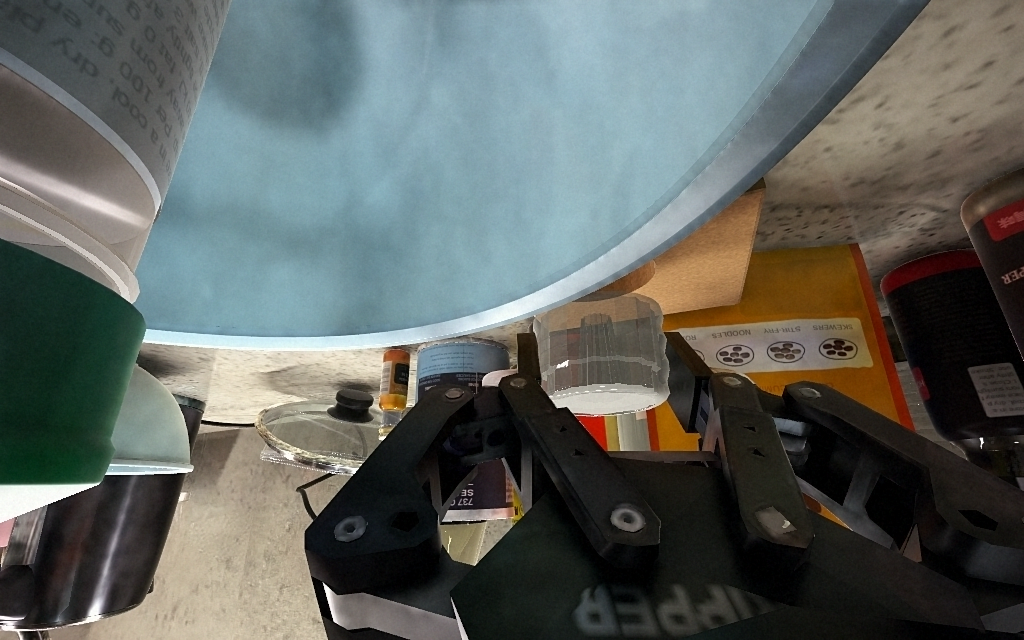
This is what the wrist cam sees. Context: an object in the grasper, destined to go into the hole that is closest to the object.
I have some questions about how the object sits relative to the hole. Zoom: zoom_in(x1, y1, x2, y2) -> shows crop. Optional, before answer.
zoom_in(480, 200, 730, 450)
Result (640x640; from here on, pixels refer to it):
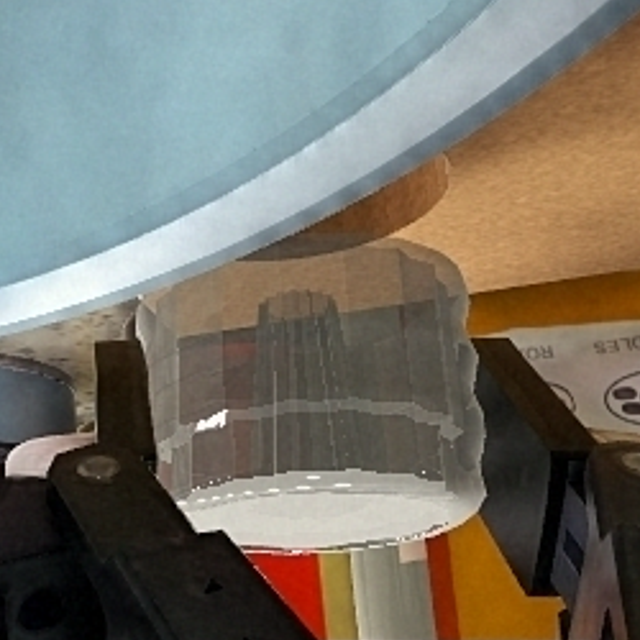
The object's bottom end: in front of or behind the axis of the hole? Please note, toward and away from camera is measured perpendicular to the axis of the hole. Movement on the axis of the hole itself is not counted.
In front
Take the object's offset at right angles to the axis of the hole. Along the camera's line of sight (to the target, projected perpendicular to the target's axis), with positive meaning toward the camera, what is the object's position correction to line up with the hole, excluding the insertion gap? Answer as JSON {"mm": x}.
{"mm": -2.7}
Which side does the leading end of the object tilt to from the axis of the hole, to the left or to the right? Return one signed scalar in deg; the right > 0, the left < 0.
1
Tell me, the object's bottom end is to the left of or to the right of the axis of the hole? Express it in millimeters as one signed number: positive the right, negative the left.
0.0
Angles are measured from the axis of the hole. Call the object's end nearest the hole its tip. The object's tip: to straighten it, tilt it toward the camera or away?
Toward, by 2°.
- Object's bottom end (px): (297, 303)
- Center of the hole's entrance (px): (286, 198)
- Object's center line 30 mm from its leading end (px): (312, 492)
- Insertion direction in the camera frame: [-0.02, -0.93, 0.37]
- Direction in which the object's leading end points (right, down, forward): [0.00, -0.92, 0.40]
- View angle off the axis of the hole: 64 degrees
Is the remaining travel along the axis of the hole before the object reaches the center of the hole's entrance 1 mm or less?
No
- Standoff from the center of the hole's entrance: 19.5 mm
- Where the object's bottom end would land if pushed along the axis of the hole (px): (286, 191)
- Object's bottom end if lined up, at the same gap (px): (297, 309)
